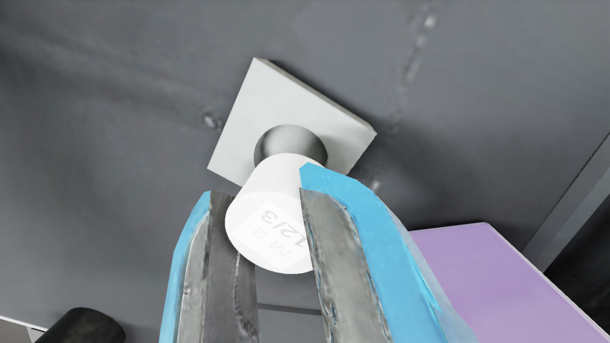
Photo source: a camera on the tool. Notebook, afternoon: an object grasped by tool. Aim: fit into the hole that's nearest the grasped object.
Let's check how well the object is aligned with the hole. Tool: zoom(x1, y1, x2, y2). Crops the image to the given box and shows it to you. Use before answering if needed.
zoom(210, 90, 390, 270)
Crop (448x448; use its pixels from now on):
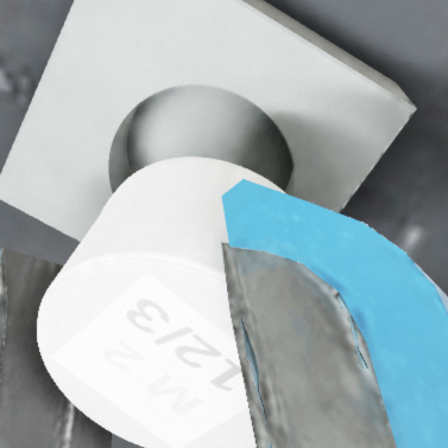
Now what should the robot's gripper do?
Swing the object's tail end 4° right and 8° towards the camera, pivoting on its leading end. Move the object 7.0 mm left and 0.9 mm towards the camera. Then guide it straight in.
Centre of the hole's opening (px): (200, 178)
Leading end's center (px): (209, 258)
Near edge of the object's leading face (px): (242, 164)
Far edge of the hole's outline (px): (174, 255)
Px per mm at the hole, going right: 4.3
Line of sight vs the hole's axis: 23°
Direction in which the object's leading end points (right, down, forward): [0.19, -0.50, 0.85]
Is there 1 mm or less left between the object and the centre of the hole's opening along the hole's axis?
No
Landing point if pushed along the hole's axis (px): (227, 190)
